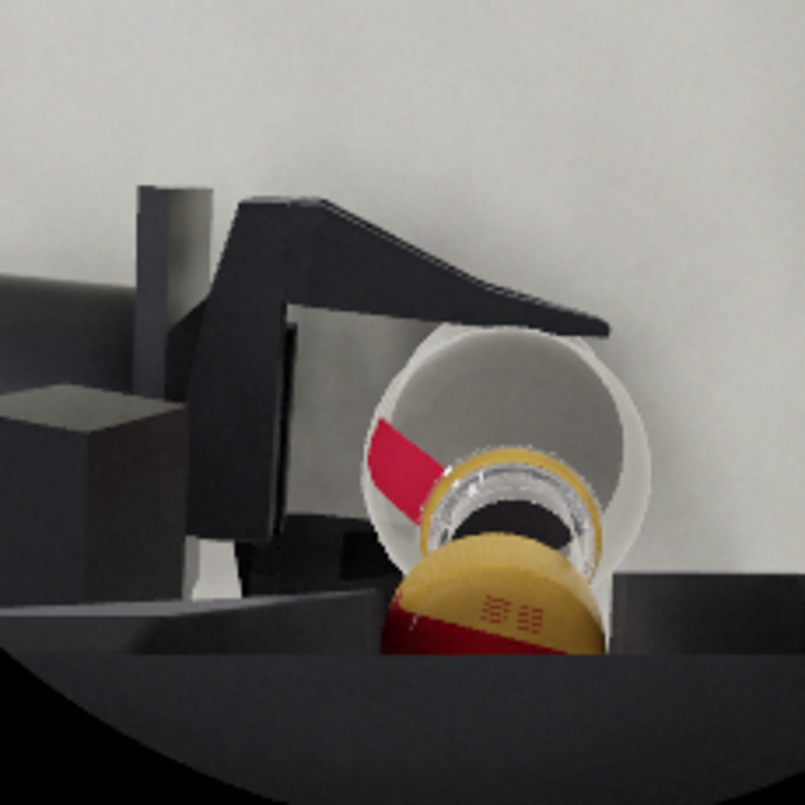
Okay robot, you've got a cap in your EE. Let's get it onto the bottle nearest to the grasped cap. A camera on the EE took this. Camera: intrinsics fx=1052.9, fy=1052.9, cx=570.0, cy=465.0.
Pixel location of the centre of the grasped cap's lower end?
(494, 637)
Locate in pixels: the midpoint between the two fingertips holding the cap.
(497, 632)
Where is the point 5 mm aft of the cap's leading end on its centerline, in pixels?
(494, 652)
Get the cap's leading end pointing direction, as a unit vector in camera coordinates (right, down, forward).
[-0.06, -0.24, 0.97]
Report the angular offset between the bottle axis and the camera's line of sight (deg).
19 deg
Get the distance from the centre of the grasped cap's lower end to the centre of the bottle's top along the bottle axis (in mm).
23.7 mm
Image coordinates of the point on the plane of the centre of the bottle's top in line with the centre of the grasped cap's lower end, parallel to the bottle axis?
(496, 577)
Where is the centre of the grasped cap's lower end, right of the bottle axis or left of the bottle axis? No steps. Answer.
Left
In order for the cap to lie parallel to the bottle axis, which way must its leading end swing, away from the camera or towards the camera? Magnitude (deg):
0 deg
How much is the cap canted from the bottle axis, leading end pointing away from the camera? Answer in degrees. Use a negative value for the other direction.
0
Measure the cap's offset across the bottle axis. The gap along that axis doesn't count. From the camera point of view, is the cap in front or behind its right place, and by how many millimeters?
Behind, 1.9 mm
